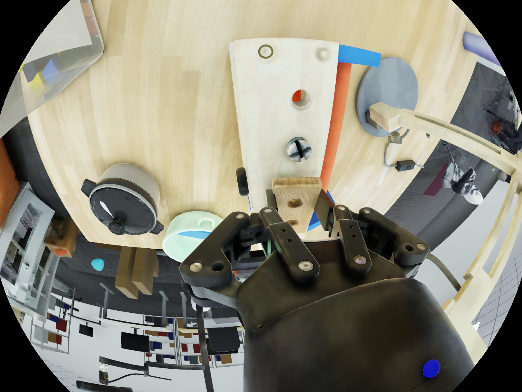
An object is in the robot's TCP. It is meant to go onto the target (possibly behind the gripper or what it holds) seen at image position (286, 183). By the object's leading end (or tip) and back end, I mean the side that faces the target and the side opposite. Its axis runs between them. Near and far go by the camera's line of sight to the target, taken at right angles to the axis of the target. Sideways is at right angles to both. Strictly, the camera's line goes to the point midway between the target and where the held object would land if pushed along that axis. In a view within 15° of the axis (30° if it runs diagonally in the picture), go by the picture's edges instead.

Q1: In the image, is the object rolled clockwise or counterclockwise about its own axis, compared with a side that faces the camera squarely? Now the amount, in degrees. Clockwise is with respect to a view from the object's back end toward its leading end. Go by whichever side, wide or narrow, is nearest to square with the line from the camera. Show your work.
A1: Across its leading end, its midline runs from [272, 207] to [311, 205]
Square to the camera, that would run from [272, 209] to [312, 204]
So it's rolled about 9° clockwise
Final answer: 9 deg clockwise
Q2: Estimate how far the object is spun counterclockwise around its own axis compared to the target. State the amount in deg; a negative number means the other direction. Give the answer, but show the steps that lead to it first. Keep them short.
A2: Across its leading end, its midline runs from [272, 207] to [311, 205]
Matched to the target, that would run from [272, 207] to [311, 206]
So it's rolled about 0°
Final answer: 0
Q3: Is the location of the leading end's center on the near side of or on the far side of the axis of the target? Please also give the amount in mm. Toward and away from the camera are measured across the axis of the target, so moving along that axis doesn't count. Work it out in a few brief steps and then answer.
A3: Leading end at [292, 206], target at [286, 183]
Gap along the axis ≈ 10.0 mm
Pushed straight on, it lands at [289, 199]
Its miss has a component of 15.8 px to the far side
Scale that way ≈ 0.67 px/mm
Offset = 15.8 / 0.67 = 23.6 mm
Final answer: 23.6 mm to the far side
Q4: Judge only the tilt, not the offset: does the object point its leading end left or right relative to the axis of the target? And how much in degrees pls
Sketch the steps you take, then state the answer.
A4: Leading end at [292, 206]
10 mm back along its center line: [293, 215]
If it were straight, that would be at [295, 214]
The difference has a component of 2.1 px left
At about 1.03 px/mm, that's 2.1 / 1.03 = 2.0 mm
Its back end leans asin(2.0 / 10) = 12° that way, so its leading end points right
Final answer: 12 deg right
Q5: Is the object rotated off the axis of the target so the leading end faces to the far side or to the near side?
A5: Near side
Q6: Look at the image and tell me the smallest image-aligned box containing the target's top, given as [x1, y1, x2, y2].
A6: [232, 39, 339, 250]
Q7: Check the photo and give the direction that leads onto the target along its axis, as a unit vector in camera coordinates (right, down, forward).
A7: [-0.18, -0.71, 0.68]
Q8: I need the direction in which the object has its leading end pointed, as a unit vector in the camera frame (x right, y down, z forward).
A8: [-0.01, -0.80, 0.60]
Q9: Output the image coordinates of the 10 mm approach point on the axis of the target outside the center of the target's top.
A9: [289, 190]
